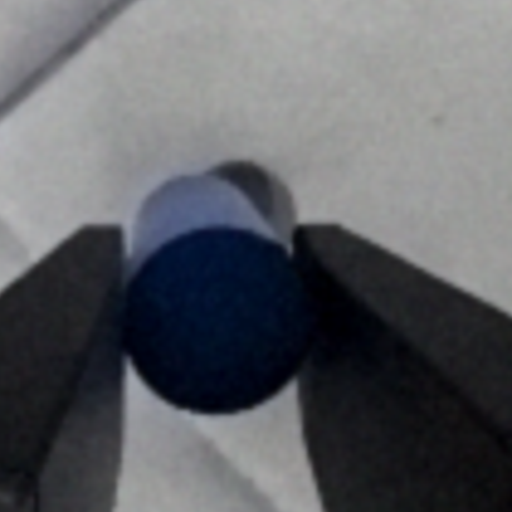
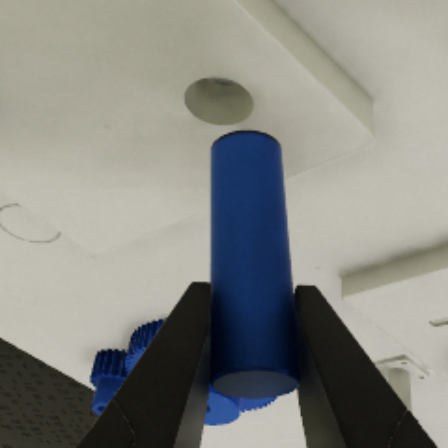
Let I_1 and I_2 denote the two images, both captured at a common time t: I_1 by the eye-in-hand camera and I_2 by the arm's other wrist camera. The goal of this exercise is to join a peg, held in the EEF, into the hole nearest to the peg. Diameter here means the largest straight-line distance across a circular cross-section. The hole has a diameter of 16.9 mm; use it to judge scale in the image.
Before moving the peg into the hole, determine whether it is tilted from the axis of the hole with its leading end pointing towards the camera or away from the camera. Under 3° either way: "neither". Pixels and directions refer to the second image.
towards
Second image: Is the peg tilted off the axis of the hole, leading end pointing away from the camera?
no
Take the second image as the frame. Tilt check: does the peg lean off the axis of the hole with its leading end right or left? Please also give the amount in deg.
left, 8°
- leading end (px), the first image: [196, 237]
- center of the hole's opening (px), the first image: [237, 222]
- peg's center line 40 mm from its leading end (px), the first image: [213, 301]
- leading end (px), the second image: [245, 149]
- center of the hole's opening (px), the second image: [218, 102]
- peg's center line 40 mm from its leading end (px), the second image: [253, 331]
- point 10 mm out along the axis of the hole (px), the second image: [212, 134]
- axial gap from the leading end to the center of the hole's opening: 12 mm
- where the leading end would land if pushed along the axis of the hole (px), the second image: [251, 108]
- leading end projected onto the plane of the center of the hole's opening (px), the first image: [180, 217]
